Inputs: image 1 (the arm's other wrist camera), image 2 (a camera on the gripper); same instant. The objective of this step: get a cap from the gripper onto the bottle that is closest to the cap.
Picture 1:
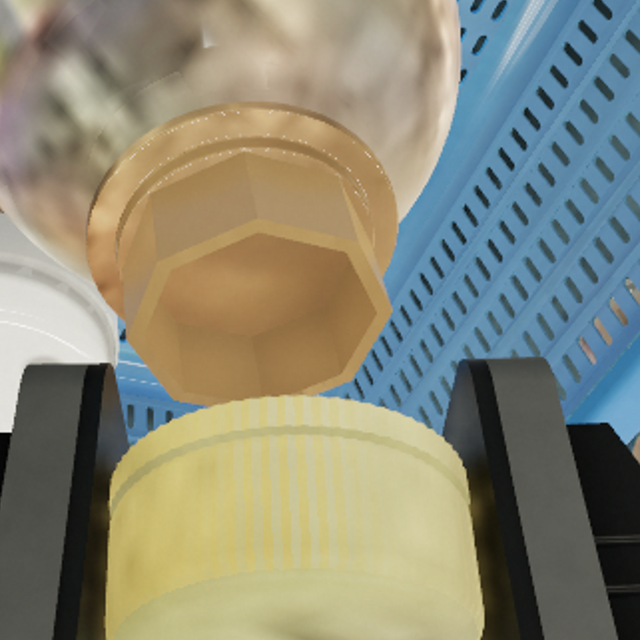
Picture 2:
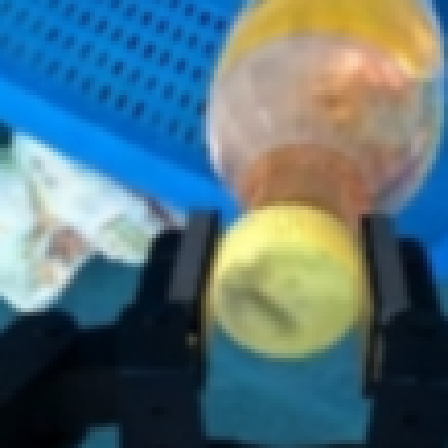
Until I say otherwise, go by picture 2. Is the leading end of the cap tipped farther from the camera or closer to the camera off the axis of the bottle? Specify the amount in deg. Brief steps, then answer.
If it were straight, the cap would be seen about 41° from end-on
It's seen about 33° from end-on
Its back end leans 41 - 33 = 8° closer to the camera, so its leading end points farther from the camera
Answer: Farther, 8 degrees
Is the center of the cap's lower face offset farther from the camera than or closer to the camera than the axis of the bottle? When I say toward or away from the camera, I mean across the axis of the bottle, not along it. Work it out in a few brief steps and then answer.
Picture 2: leading end at [288, 265], bottle at [297, 233]
Picture 1: leading end at [288, 495], bottle at [262, 324]
Let g be the gap along the axis, d the offset away from picture 2's camera, and s the offset to the right in picture 2
s ≈ -0.5 mm
In picture 2 it looks 7.1 mm out along the axis: 0.63 g + 0.78 d = 7.1
In picture 1 it looks 14.8 mm out along the axis: 0.69 g - 0.7 d - 0.17 s = 14.8
Solving: g = 16.8 mm, d = -4.5 mm
Answer: Closer
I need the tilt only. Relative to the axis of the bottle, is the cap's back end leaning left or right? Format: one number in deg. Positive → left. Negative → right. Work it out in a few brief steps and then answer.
Leading end at [288, 265]
10 mm back along its center line: [287, 292]
If it were straight, that would be at [281, 297]
The difference has a component of 5.2 px right
At about 4.96 px/mm, that's 5.2 / 4.96 = 1.0 mm
Its back end leans asin(1.0 / 10) = 6° that way, so its leading end points left
Answer: -6
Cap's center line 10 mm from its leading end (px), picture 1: [292, 604]
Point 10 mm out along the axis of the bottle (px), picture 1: [277, 402]
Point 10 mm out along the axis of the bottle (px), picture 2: [291, 261]
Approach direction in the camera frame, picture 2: [0.17, -0.40, 0.90]
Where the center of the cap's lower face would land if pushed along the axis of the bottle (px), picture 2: [298, 218]
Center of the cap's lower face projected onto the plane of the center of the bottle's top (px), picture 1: [263, 359]
